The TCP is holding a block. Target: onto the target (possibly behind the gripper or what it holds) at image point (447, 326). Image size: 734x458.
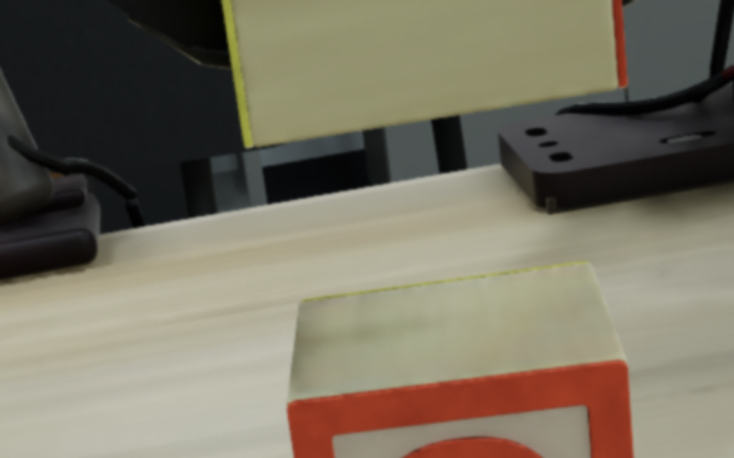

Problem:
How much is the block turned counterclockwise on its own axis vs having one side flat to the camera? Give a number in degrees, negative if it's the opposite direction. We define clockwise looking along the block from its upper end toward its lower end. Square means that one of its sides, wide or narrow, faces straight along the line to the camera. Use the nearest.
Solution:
0

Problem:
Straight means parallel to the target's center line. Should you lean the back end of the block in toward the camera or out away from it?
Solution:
toward

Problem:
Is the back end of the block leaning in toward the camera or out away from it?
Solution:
away

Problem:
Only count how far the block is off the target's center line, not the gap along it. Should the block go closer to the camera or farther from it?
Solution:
Farther

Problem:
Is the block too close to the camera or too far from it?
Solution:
Too close

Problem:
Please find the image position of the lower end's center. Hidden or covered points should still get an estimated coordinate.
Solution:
[429, 91]

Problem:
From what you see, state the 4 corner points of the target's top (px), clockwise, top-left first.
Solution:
[297, 298], [592, 258], [629, 360], [283, 404]

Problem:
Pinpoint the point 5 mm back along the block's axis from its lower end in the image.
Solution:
[422, 31]

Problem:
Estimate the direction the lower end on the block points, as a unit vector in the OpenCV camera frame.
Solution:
[0.18, 0.91, 0.38]

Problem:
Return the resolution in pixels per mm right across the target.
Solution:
11.0

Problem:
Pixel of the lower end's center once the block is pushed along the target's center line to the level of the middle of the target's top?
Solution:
[455, 336]

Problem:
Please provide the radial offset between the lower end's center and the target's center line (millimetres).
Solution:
3.2 mm
